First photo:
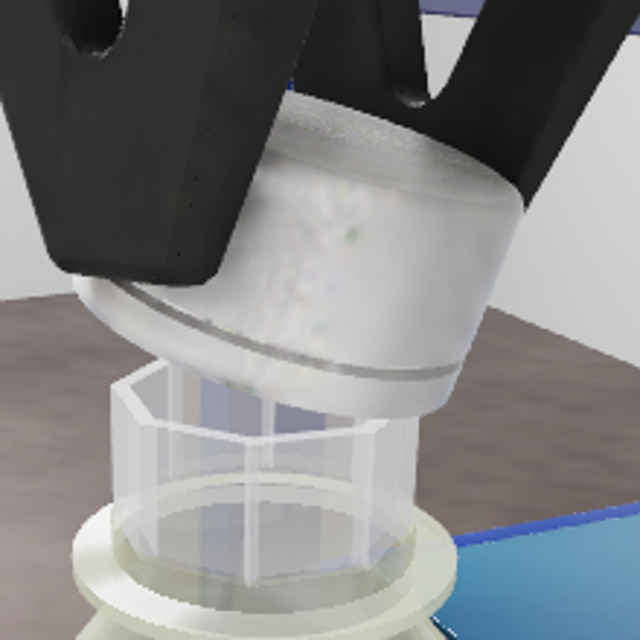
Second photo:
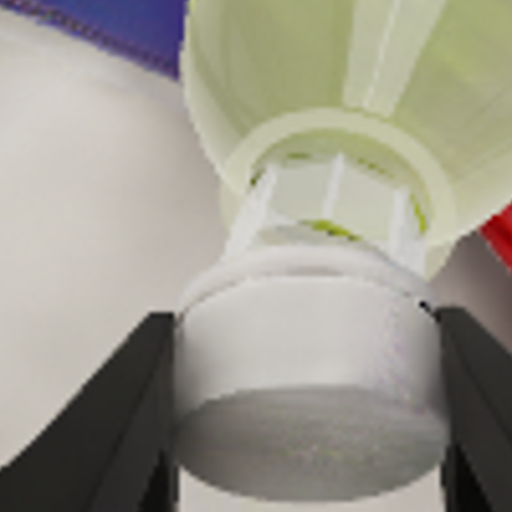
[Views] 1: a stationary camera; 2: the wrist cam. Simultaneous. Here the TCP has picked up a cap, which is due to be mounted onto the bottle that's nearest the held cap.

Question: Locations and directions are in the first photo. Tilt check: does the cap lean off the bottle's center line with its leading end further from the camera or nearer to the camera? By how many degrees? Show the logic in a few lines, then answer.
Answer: If it were straight, the cap would be seen about 74° from end-on
It's seen about 72° from end-on
Its back end leans 74 - 72 = 2° nearer to the camera, so its leading end points further from the camera
Final answer: further, 2°
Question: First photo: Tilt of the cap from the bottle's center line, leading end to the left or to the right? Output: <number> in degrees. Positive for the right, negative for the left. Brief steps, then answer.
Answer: Leading end at [260, 326]
10 mm back along its center line: [302, 206]
If it were straight, that would be at [263, 199]
The difference has a component of 39.1 px to the right
At about 13.3 px/mm, that's 39.1 / 13.3 = 2.9 mm
Its back end leans asin(2.9 / 10) = 17° that way, so its leading end points to the left
Final answer: -17
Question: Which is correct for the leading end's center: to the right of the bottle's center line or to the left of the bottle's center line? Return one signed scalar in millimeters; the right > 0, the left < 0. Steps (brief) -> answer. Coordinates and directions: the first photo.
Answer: Leading end at [260, 326], bottle at [263, 389]
Gap along the axis ≈ 5.4 mm
Pushed straight on, it lands at [259, 390]
Its miss has a component of 4.2 px to the left
Scale that way ≈ 12.52 px/mm
Offset = 4.2 / 12.52 = 0.3 mm
Final answer: -0.3
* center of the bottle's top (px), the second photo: [318, 288]
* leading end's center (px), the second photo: [307, 319]
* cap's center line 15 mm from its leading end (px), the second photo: [308, 444]
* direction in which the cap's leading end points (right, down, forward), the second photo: [0.00, -0.71, 0.70]
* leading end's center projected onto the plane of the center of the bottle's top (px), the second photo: [314, 287]
